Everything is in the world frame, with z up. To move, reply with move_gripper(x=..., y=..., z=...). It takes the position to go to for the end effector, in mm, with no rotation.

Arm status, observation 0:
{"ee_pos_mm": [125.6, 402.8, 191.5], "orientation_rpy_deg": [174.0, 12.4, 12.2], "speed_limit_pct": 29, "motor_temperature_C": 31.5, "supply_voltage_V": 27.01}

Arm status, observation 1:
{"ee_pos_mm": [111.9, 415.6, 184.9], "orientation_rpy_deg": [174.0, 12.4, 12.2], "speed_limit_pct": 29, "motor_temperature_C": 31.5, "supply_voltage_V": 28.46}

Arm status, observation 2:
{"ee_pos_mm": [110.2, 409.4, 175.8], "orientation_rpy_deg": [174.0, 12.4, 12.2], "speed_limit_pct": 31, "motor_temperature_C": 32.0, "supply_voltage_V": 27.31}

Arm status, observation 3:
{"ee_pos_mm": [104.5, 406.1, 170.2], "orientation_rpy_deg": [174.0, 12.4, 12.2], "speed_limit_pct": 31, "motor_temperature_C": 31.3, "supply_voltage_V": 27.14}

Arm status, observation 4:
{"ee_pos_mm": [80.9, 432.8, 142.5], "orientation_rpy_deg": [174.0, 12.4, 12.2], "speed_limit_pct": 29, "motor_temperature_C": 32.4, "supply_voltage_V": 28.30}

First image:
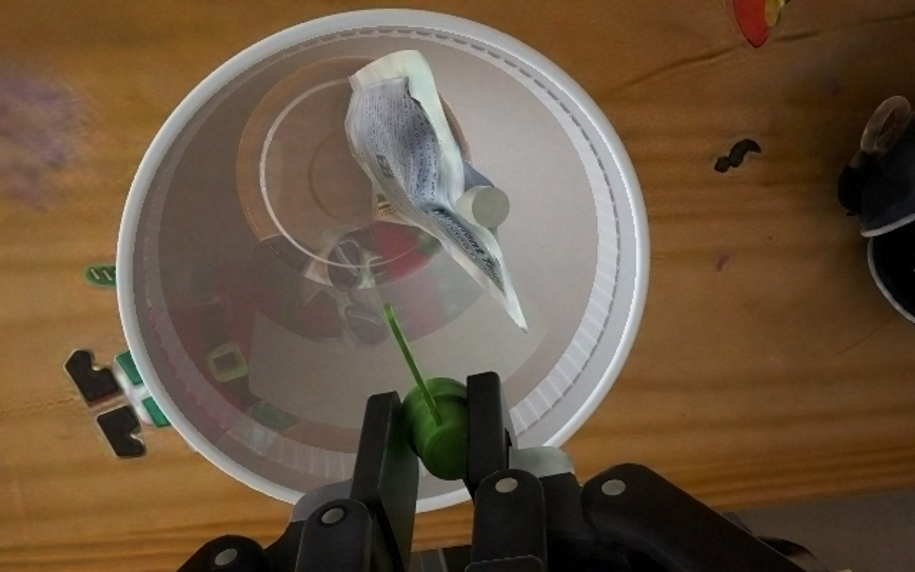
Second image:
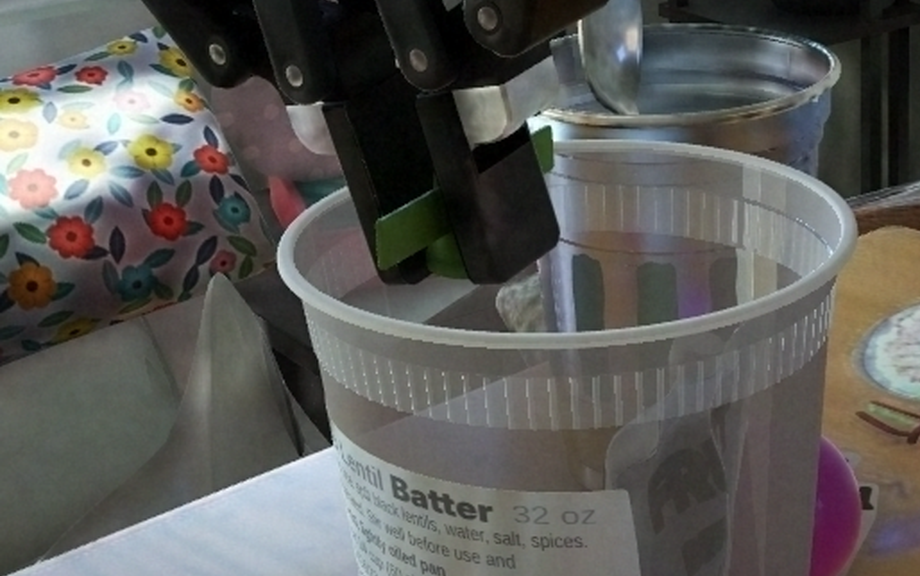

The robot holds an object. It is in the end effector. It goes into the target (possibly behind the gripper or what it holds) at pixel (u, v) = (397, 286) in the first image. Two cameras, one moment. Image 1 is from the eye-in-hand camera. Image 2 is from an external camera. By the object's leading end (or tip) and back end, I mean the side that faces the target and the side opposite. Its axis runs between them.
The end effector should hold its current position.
move_gripper(x=80.9, y=432.8, z=142.5)
